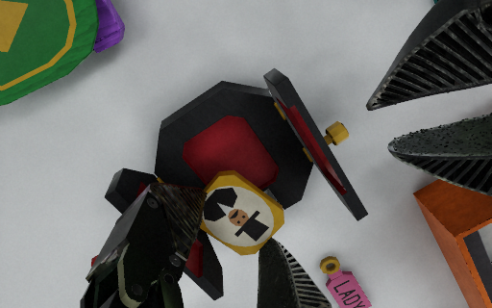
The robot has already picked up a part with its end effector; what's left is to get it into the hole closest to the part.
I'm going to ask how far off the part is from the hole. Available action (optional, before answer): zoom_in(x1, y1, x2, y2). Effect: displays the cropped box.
zoom_in(90, 50, 340, 300)
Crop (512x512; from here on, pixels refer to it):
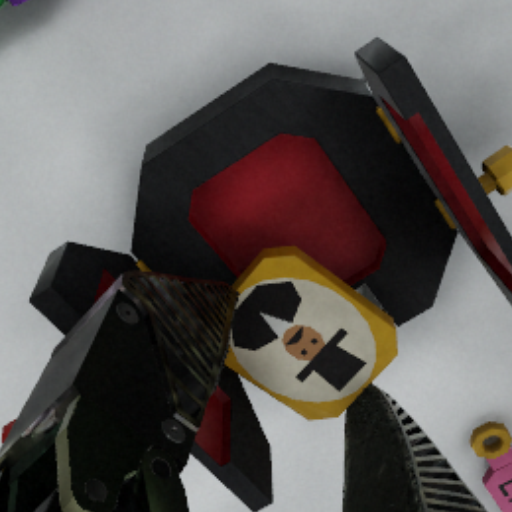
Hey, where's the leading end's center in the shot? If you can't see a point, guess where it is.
(301, 329)
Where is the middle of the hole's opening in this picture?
(290, 232)
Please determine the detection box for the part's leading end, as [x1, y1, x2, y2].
[192, 231, 408, 417]
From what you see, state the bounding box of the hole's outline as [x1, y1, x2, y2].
[189, 137, 385, 315]
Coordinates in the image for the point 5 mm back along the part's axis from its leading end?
(302, 338)
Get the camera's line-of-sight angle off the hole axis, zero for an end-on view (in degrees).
29
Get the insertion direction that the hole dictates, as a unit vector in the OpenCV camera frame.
[-0.12, -0.46, 0.88]
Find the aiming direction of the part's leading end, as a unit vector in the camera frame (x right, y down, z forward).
[-0.07, -0.34, 0.94]
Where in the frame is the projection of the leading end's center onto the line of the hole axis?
(291, 240)
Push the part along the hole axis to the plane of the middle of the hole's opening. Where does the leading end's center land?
(299, 320)
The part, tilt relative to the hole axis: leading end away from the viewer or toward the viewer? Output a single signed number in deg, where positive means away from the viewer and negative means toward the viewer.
+8
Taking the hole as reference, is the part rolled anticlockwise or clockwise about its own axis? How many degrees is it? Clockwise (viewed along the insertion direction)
17° anticlockwise
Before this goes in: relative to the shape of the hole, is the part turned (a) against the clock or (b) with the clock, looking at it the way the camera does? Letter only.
a
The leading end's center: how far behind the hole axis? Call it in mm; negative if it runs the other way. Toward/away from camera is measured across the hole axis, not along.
+29.4
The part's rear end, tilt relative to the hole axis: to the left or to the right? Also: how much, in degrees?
2° left
